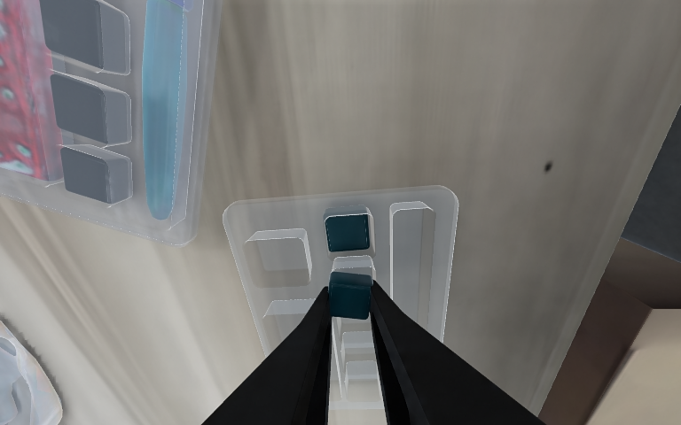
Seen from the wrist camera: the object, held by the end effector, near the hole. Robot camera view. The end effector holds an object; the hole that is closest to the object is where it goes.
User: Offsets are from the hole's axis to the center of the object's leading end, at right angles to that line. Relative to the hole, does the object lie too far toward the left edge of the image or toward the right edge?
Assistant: It lies too far toward the left edge.
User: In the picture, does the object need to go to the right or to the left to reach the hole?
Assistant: It needs to go to the right.
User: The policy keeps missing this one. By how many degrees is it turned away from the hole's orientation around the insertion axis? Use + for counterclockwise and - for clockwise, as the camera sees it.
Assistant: -11°
